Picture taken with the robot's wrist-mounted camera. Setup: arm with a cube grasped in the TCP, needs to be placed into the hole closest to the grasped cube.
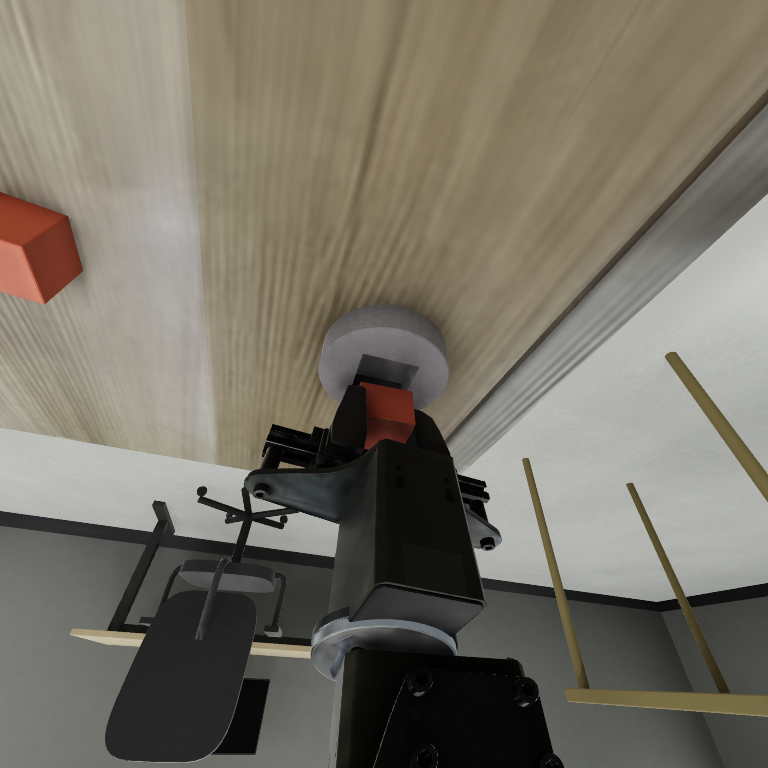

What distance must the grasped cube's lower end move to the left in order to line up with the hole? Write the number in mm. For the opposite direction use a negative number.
-0.4

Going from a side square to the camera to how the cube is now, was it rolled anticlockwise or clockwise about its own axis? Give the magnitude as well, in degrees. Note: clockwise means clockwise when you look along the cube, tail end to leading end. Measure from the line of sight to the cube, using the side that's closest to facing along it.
Clockwise, 10.7°

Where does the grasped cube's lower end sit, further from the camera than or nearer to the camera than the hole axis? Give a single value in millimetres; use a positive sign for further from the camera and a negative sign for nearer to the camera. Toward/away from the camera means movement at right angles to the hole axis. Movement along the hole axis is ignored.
+12.4

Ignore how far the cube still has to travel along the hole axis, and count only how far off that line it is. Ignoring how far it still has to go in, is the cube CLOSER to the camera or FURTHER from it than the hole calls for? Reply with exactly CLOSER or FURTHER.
FURTHER

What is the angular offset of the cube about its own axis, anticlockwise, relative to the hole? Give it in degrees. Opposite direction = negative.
+4.1

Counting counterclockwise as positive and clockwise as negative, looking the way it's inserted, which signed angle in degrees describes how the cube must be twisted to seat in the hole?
-4.1°

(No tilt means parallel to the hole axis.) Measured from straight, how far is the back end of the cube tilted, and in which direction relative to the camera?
15.0°, toward the camera

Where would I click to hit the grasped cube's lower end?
(381, 406)

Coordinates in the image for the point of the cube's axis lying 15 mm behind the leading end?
(380, 423)

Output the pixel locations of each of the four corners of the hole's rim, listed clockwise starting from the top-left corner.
(362, 353), (419, 367), (401, 400), (350, 389)

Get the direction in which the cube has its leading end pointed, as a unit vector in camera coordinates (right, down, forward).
[0.02, -0.56, 0.83]

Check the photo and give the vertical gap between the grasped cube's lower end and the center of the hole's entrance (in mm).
9.9 mm

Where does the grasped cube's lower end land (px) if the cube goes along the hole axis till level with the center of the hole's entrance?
(382, 393)
